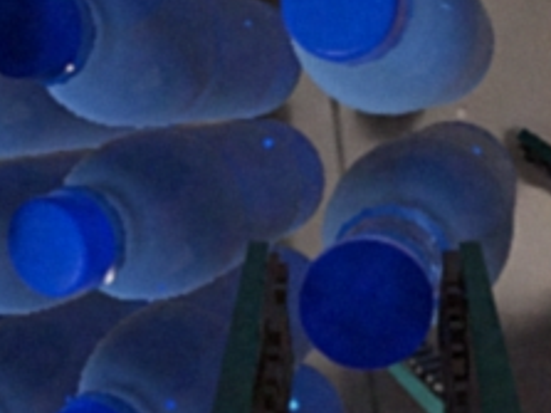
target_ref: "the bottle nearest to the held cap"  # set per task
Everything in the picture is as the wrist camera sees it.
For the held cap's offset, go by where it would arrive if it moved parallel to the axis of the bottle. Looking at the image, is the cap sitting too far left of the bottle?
Yes
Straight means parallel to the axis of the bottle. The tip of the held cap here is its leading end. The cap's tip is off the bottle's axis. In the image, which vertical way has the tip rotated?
Down
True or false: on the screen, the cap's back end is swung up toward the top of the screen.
True
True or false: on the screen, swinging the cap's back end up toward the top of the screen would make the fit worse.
True
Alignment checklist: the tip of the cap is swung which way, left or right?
left
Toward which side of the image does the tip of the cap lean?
Left
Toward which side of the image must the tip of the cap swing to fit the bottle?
Right
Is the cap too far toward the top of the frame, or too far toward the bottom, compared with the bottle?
Too far toward the bottom
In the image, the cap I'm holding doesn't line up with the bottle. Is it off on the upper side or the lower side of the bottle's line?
lower
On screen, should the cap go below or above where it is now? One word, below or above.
above
